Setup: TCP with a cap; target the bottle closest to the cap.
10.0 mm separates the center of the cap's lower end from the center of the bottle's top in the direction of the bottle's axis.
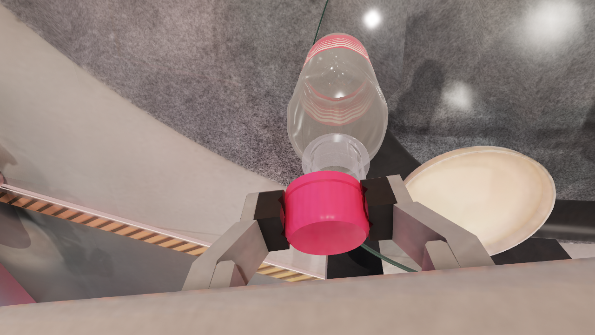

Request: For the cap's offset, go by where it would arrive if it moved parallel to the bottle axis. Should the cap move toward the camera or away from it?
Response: away
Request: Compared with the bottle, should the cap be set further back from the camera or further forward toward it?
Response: Further back
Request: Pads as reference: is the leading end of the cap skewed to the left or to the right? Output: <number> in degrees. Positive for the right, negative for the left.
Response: 0
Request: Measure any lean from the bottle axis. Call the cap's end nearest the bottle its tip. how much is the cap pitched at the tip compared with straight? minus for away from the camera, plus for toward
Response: +15°
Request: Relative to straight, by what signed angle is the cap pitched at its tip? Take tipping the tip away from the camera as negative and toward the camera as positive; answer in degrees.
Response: +15°
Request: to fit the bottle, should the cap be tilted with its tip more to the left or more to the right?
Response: right
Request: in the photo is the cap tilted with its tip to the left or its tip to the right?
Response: left
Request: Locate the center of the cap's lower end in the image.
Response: [323, 195]
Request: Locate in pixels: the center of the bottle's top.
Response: [334, 186]
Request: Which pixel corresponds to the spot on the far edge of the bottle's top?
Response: [333, 208]
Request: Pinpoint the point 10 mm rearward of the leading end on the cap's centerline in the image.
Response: [325, 217]
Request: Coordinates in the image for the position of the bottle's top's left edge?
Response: [305, 184]
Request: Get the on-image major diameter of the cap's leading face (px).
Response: 77
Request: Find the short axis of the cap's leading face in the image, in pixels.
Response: 44
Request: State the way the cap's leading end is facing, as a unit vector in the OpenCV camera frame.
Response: [-0.02, -0.76, 0.65]
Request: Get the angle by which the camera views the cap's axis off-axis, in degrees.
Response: 55
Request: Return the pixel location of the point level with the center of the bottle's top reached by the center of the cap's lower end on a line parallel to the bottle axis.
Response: [324, 180]
